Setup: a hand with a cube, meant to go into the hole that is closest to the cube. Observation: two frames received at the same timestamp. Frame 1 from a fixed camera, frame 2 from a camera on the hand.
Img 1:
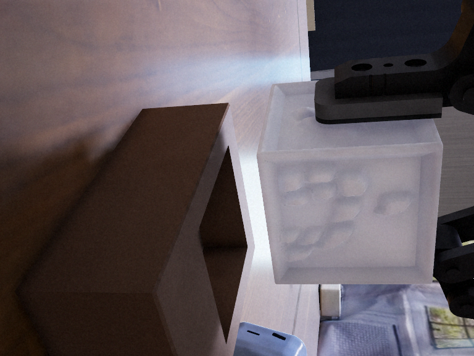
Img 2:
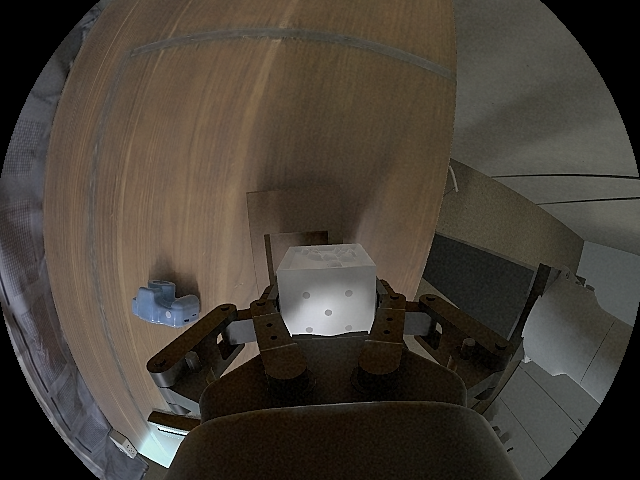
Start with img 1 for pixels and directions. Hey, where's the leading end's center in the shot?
(273, 180)
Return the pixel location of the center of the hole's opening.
(227, 240)
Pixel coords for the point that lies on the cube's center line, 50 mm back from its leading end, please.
(416, 173)
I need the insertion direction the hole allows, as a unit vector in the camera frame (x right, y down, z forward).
[-0.97, 0.04, 0.22]
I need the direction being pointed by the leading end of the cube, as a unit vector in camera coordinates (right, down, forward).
[-0.98, 0.04, 0.20]
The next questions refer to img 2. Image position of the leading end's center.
(326, 278)
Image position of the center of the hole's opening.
(298, 263)
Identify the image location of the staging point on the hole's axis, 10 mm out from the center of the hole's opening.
(297, 267)
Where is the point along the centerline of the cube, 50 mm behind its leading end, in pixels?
(328, 310)
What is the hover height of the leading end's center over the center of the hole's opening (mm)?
19.8 mm
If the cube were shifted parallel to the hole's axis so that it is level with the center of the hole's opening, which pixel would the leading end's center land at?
(325, 270)
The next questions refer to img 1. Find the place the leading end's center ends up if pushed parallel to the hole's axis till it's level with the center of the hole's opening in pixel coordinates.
(220, 181)
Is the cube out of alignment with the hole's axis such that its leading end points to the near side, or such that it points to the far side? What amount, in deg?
Near side, 1 degree
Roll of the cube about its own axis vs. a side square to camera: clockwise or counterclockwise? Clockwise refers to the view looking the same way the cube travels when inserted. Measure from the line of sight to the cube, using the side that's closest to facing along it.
Counterclockwise
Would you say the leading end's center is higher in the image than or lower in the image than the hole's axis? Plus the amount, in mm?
Higher, 22.4 mm
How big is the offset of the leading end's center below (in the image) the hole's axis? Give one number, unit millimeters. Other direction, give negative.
-22.4
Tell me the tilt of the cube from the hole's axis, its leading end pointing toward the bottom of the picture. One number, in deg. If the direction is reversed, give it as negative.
0
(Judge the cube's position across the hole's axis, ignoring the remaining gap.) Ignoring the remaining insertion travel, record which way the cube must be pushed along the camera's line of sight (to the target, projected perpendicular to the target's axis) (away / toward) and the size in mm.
Away, 8.2 mm
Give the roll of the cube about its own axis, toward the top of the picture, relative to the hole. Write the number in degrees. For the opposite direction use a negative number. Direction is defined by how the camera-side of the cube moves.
+1
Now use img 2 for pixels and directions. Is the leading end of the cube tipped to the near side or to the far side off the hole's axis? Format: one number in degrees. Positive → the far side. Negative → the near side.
-1
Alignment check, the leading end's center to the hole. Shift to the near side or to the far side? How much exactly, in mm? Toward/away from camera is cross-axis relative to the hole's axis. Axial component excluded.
Near side, 3.2 mm
